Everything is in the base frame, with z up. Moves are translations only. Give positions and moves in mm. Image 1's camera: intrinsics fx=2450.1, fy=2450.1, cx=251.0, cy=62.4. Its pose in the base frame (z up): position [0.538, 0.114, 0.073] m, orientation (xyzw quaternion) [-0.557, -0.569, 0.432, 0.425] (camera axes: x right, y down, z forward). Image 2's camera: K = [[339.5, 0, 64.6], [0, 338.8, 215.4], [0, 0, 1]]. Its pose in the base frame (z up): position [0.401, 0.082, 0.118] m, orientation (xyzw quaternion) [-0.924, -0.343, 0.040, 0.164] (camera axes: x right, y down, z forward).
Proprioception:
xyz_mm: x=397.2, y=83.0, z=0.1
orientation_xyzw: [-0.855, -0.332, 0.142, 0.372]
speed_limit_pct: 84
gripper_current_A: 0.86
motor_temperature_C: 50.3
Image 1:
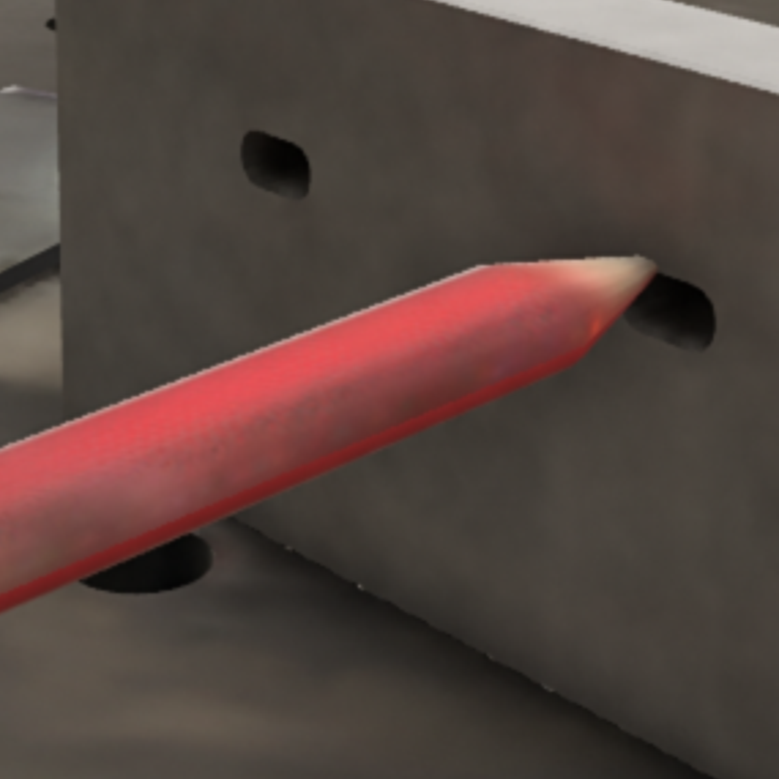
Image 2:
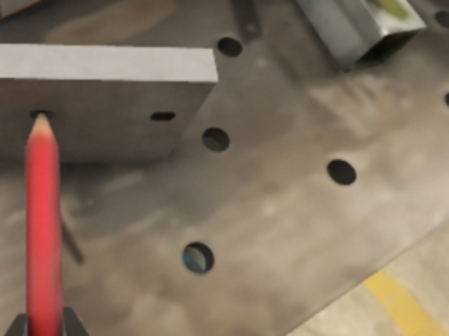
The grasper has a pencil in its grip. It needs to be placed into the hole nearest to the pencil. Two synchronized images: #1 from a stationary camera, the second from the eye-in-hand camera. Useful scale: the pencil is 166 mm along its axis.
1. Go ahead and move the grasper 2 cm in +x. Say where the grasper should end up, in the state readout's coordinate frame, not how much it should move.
x=417.2, y=83.0, z=0.1

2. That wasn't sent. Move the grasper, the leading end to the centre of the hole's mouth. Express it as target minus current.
x=-2.0, y=2.2, z=-4.6
